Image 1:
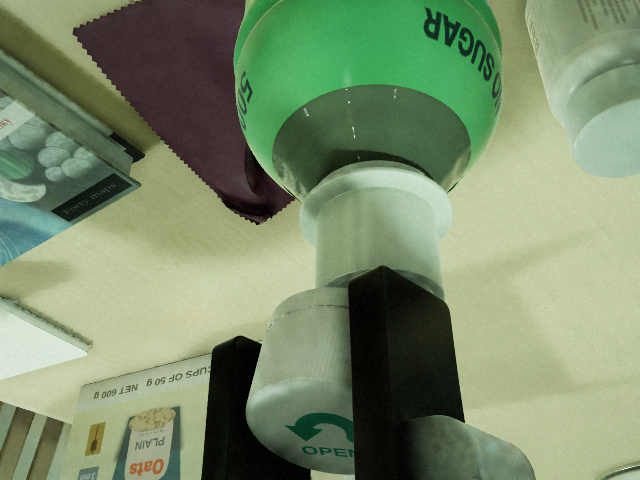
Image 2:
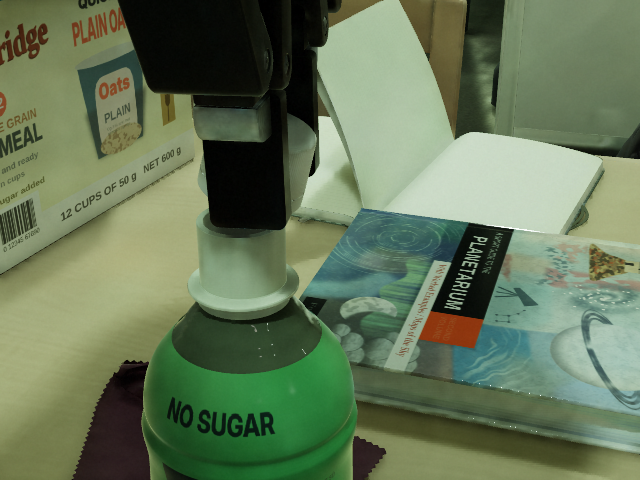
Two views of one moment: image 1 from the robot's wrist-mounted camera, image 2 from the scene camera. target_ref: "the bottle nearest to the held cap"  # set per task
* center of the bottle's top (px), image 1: (379, 304)
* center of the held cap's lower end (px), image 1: (344, 340)
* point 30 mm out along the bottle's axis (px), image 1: (387, 459)
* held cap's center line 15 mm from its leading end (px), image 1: (331, 405)
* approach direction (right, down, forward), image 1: [0.01, -0.81, 0.58]
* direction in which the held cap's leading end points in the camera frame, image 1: [0.18, -0.67, 0.72]
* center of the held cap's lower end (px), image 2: (249, 189)
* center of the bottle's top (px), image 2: (240, 218)
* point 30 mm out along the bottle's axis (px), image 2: (236, 117)
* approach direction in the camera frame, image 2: [0.00, 0.90, 0.44]
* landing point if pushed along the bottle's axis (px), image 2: (250, 206)
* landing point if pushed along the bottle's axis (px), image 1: (344, 317)

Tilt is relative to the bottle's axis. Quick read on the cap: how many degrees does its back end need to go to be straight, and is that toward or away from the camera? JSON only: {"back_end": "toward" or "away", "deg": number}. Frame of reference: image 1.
{"back_end": "away", "deg": 12}

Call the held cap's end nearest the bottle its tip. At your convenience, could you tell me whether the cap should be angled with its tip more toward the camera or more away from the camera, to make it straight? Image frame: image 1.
Toward

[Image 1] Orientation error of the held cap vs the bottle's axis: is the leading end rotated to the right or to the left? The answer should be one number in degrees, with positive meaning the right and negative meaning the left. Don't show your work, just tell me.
9

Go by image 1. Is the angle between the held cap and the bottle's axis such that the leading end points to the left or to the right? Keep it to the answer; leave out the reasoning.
right

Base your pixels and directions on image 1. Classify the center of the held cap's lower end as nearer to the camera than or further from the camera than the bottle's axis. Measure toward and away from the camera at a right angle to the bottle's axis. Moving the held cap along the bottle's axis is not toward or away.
further

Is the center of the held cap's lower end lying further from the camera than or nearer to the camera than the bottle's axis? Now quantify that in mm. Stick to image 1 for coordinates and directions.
5.1 mm further

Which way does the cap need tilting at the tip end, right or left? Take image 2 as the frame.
Right
